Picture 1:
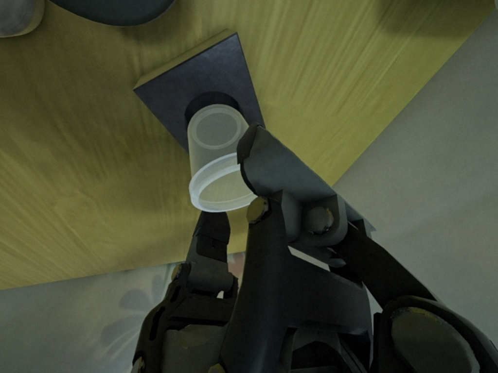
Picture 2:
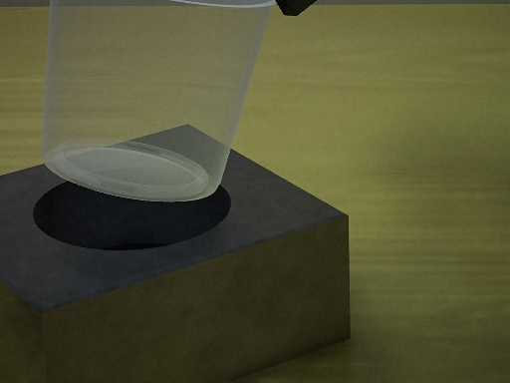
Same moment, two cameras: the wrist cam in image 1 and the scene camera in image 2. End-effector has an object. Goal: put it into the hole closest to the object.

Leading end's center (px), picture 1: x=217, y=129
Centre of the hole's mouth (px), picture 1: x=216, y=124
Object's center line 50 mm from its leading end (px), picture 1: x=235, y=182
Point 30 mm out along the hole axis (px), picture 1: x=221, y=144
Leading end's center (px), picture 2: x=129, y=174
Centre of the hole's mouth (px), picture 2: x=132, y=206
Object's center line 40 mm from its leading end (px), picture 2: x=157, y=15
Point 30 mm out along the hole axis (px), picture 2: x=124, y=92
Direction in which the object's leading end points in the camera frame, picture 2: [-0.19, 0.94, 0.28]
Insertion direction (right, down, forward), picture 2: [0.03, 0.91, 0.41]
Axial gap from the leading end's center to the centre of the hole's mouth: 8.8 mm
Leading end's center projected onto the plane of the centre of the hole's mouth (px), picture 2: x=131, y=207
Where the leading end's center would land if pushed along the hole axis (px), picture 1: x=215, y=124
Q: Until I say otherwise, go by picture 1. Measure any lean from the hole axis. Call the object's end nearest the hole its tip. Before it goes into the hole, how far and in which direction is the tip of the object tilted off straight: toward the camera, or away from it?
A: 14° toward the camera
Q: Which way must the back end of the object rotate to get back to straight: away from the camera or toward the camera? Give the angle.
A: Toward the camera, 14°
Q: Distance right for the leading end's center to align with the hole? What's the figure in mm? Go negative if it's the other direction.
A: 0.4
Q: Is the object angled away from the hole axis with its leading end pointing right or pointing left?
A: Left
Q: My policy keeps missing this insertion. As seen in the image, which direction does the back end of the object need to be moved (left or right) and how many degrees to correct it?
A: Left, 3 degrees
